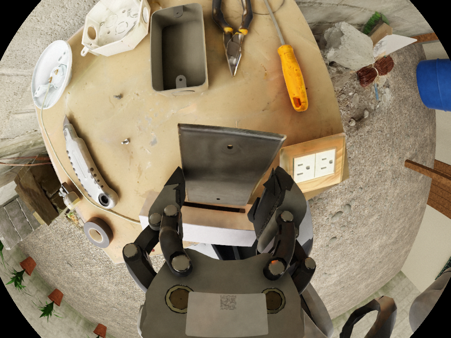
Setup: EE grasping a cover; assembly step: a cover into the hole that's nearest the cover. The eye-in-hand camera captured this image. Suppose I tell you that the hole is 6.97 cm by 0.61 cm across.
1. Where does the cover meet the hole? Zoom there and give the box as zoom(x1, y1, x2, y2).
zoom(110, 70, 280, 240)
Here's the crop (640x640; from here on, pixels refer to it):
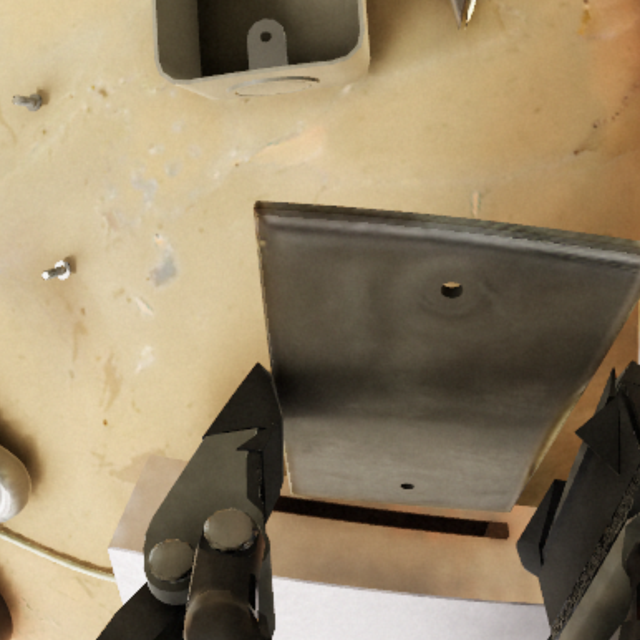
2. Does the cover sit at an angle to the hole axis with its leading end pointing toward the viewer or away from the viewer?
away
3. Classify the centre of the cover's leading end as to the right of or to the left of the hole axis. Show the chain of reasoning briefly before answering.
Leading end at (401, 502), hole at (378, 517)
Gap along the axis ≈ 8.6 mm
Pushed straight in, it lands at (397, 521)
Its miss has a component of 19.7 px to the right
Scale that way ≈ 3.29 px/mm
Offset = 19.7 / 3.29 = 6.0 mm
=> right
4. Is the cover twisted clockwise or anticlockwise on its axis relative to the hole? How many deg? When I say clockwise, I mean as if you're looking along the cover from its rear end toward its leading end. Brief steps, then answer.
Across its leading end, its midline runs from (291, 491) to (509, 510)
Matched to the hole, that would run from (291, 489) to (509, 512)
So it's rolled about 1° anticlockwise
=> 1° anticlockwise
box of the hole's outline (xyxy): [263, 494, 490, 536]
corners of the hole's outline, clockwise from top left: (266, 494), (488, 522), (490, 536), (263, 508)
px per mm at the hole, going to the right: 3.3
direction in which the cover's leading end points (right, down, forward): [-0.14, 0.56, 0.82]
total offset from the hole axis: 6.0 mm
